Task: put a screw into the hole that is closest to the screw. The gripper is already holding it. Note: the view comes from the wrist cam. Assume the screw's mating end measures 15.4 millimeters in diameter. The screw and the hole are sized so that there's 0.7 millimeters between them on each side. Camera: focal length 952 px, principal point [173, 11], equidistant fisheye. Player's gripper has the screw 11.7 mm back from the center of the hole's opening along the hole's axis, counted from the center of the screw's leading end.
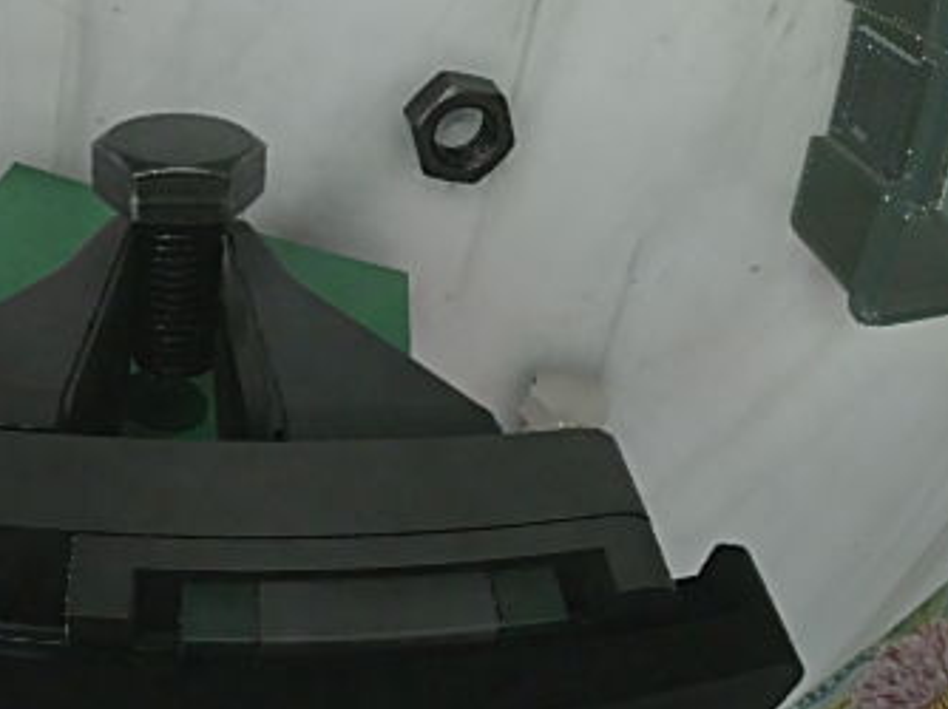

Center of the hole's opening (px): [162, 400]
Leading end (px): [177, 358]
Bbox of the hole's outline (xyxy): [114, 370, 208, 432]
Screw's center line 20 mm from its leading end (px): [179, 253]
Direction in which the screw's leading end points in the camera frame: [-0.01, 0.97, 0.23]
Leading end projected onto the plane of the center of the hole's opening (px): [162, 409]
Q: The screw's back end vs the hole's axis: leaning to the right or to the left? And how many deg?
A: 12° left
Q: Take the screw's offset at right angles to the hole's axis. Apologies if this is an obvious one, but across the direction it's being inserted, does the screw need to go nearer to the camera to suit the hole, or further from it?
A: further
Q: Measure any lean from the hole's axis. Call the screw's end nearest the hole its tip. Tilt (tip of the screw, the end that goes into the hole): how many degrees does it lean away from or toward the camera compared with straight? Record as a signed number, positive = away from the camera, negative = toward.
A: -2°
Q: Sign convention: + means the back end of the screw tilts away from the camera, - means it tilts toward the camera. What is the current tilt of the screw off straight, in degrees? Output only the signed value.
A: +2
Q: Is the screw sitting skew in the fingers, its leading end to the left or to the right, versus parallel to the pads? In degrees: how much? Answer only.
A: 1° right
